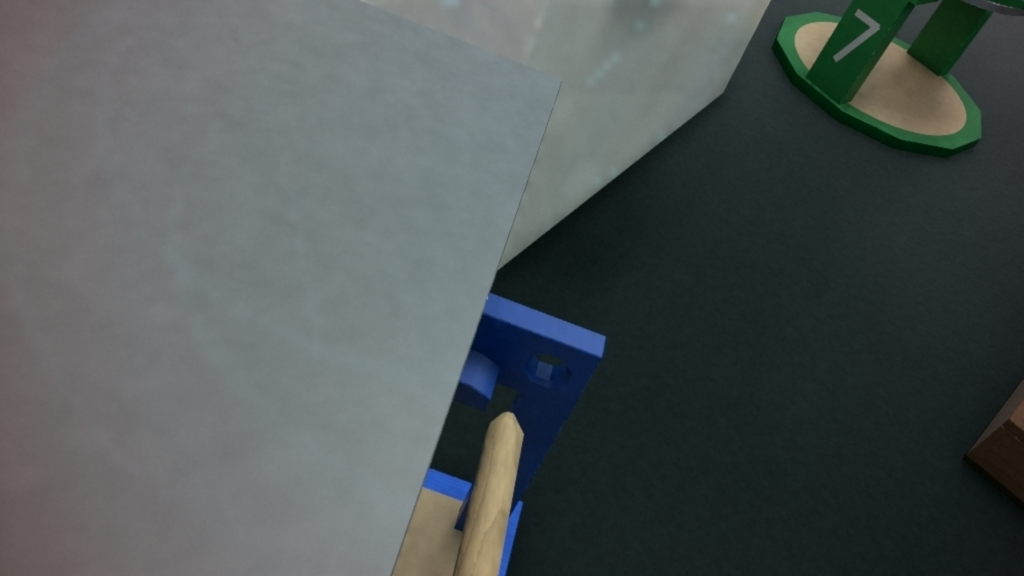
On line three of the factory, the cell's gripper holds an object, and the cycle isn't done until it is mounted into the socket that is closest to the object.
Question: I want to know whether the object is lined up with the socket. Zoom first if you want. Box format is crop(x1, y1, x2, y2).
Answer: crop(400, 270, 660, 530)
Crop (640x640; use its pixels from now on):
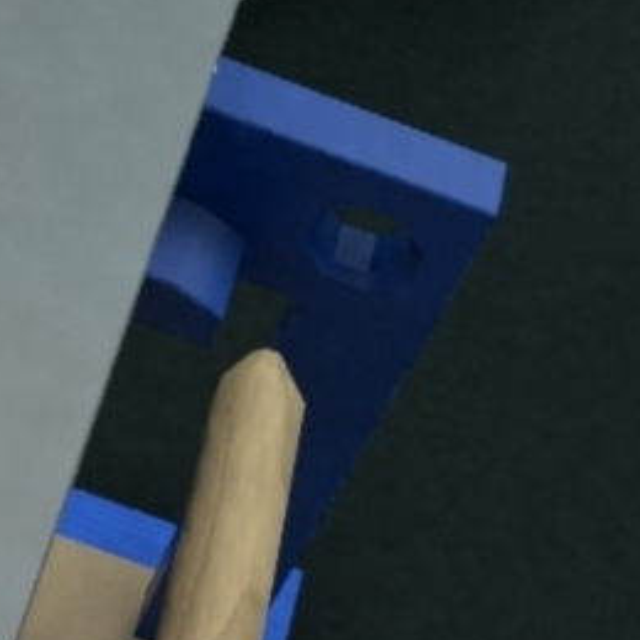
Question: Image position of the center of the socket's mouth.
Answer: (362, 247)
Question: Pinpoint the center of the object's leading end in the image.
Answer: (266, 362)
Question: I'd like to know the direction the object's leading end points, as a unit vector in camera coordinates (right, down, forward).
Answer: [0.13, -0.51, 0.85]
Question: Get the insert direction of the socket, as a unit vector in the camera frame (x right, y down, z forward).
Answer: [0.21, -0.66, 0.72]
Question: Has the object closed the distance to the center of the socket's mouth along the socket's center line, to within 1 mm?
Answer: No
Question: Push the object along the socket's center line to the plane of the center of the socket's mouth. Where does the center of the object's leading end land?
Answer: (313, 195)
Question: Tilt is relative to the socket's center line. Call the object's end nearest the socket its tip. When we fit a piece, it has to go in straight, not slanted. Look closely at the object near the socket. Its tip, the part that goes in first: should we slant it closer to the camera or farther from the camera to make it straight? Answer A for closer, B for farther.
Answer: A
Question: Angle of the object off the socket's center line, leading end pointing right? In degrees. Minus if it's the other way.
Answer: -3
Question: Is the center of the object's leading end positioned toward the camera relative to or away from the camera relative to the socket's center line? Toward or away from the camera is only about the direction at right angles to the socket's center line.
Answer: Toward
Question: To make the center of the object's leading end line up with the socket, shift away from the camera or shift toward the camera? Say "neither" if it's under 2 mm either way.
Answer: Away
